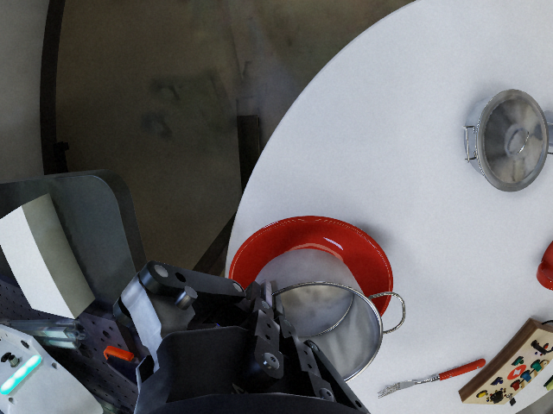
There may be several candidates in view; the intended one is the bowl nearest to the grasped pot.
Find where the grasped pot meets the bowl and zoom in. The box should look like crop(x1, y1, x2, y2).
crop(140, 84, 470, 414)
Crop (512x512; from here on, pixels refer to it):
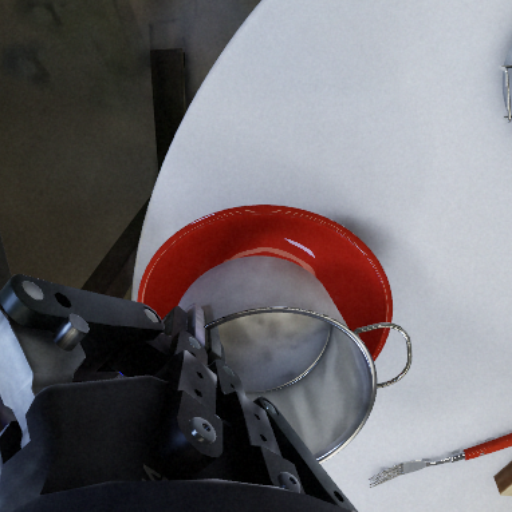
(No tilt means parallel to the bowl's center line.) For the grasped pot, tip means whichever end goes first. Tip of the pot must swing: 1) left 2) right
2
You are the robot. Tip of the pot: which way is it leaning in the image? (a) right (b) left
b
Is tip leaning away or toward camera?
away
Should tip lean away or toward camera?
toward
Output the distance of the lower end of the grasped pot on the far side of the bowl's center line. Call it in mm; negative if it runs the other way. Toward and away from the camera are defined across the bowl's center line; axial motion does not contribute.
-16.1
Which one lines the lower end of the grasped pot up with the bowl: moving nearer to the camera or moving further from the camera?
Further
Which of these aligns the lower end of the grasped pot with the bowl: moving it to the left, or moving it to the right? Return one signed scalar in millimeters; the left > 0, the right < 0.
-4.9
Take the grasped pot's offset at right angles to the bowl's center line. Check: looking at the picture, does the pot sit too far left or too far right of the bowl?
Too far left
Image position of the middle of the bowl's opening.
(263, 326)
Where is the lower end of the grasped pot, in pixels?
(255, 330)
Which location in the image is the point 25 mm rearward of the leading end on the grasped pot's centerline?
(259, 353)
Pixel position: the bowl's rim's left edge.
(143, 315)
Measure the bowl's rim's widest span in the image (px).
242
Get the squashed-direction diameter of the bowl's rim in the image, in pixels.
193
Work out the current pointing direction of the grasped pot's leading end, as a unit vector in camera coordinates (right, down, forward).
[0.01, -0.18, 0.98]
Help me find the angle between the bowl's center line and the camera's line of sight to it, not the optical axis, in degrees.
38
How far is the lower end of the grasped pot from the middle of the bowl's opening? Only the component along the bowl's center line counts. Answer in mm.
24.9 mm
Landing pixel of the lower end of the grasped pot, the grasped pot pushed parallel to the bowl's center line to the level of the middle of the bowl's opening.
(257, 305)
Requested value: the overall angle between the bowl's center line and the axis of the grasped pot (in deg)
12
